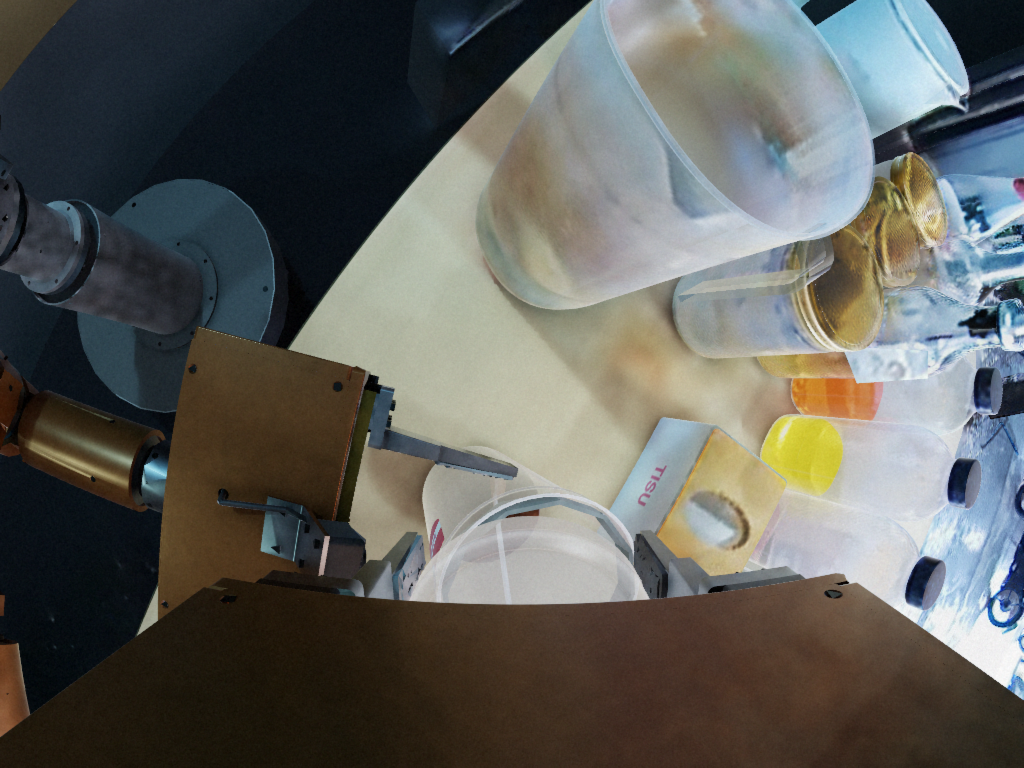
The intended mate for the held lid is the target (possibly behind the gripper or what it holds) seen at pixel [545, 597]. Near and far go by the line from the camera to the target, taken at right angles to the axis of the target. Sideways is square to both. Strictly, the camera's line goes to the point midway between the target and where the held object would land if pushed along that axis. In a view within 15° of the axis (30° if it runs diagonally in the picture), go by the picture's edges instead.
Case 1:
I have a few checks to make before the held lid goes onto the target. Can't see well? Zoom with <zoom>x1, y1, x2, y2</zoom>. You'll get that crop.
<zoom>240, 308, 700, 768</zoom>
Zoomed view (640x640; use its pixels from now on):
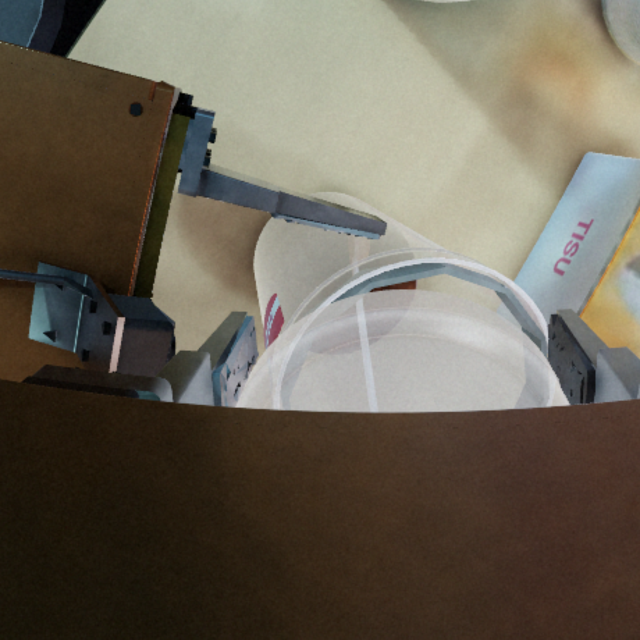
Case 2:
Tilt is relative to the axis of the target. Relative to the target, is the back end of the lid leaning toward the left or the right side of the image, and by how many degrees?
Toward the left side, 12.8 degrees
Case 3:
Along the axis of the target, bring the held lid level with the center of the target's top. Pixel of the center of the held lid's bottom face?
[387, 418]
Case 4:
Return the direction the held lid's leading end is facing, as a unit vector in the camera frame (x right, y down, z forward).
[0.01, -0.02, 1.00]
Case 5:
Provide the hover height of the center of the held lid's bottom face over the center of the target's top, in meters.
0.0176 m
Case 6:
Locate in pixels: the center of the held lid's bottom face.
[402, 444]
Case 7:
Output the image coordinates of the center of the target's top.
[424, 402]
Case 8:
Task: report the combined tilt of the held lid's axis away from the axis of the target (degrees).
14.5°
